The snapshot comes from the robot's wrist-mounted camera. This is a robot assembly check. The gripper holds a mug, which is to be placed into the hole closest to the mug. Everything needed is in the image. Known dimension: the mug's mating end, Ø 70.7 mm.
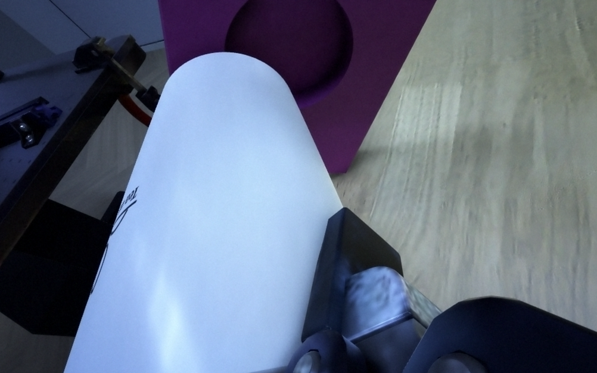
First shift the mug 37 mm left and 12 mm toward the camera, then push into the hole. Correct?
No. That move goes the wrong way. Tilt the mug's rear end 3 degrees away from the camera, pivoting on its leading end. Move the mug 37 mm right and 12 mm toward the camera. Then push it straight in.

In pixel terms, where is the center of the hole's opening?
(290, 58)

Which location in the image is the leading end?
(232, 113)

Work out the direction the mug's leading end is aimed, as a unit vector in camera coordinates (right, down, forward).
[-0.17, -0.77, 0.61]

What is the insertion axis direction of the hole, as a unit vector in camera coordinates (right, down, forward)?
[-0.18, -0.80, 0.57]

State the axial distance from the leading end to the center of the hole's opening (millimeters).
23 mm

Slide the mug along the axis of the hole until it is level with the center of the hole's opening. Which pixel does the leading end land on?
(230, 87)
